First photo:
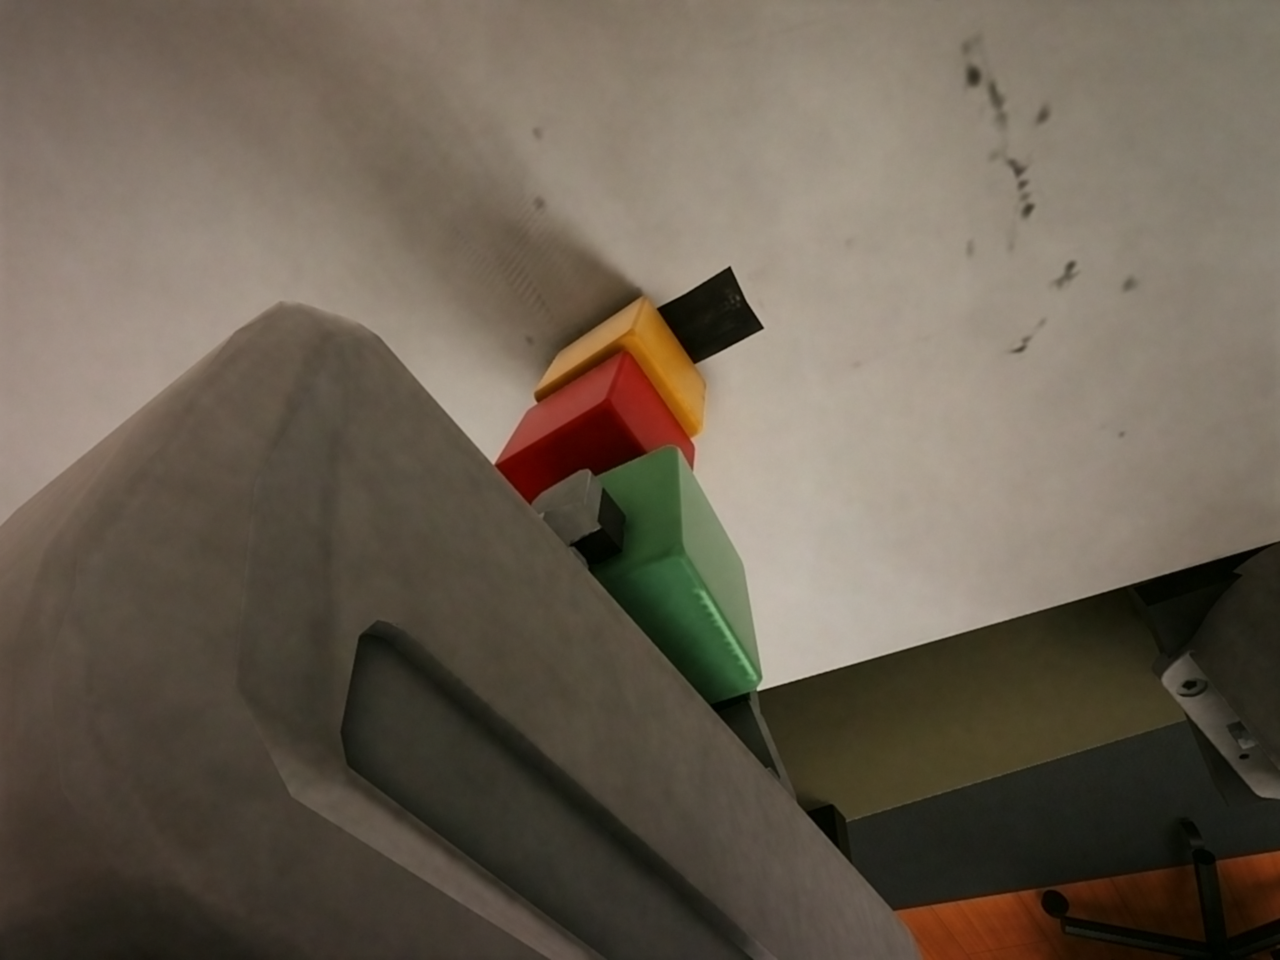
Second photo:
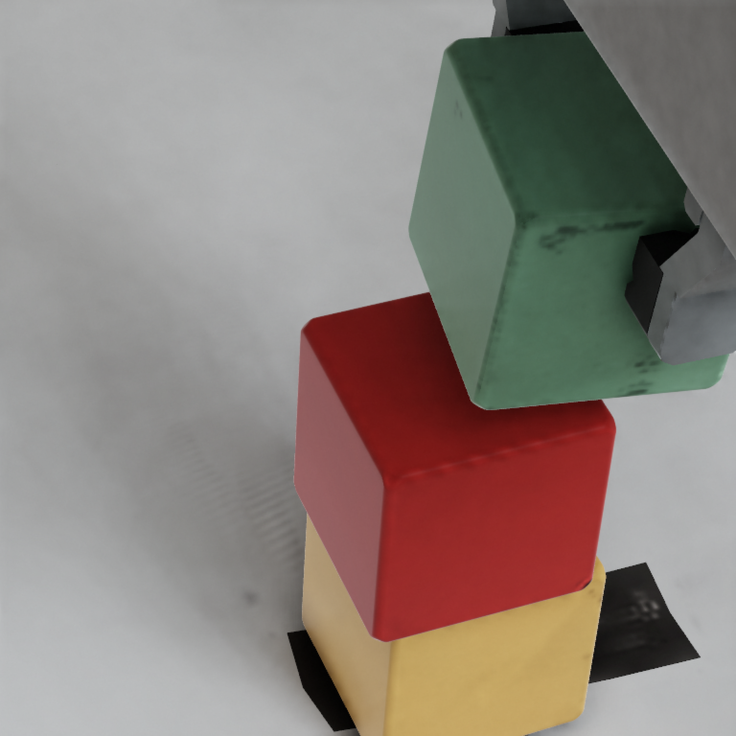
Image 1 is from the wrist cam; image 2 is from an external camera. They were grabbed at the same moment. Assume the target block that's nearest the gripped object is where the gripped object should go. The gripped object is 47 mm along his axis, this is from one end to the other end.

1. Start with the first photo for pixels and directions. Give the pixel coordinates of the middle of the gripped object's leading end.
[637, 535]
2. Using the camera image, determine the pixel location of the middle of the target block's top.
[589, 493]
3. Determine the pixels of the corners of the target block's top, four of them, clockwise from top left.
[487, 471], [606, 399], [691, 515], [574, 573]
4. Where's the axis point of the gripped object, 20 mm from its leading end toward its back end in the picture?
[636, 580]
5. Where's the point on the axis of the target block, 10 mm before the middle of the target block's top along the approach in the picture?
[583, 510]
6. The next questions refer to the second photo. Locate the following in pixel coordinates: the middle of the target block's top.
[457, 369]
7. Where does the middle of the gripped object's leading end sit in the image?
[559, 310]
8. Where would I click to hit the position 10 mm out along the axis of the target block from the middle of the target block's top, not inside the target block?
[461, 330]
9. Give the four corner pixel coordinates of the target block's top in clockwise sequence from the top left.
[297, 317], [520, 266], [621, 423], [387, 481]
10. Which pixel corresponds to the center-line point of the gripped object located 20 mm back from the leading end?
[580, 231]
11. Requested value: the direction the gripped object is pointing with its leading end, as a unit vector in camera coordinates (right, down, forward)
[-0.14, 0.69, 0.71]
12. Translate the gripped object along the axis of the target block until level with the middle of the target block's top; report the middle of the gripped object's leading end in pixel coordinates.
[549, 389]
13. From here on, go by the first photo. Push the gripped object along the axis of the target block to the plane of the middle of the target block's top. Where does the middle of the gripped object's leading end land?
[645, 498]
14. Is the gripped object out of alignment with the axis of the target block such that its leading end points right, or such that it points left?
Left
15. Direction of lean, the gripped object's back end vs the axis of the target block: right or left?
Right
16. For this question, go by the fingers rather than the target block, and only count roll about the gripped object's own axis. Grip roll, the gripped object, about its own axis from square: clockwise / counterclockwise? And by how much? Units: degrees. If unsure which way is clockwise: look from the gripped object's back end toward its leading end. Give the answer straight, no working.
6.6° clockwise
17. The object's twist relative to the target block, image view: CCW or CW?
CW
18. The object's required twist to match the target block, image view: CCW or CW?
CCW
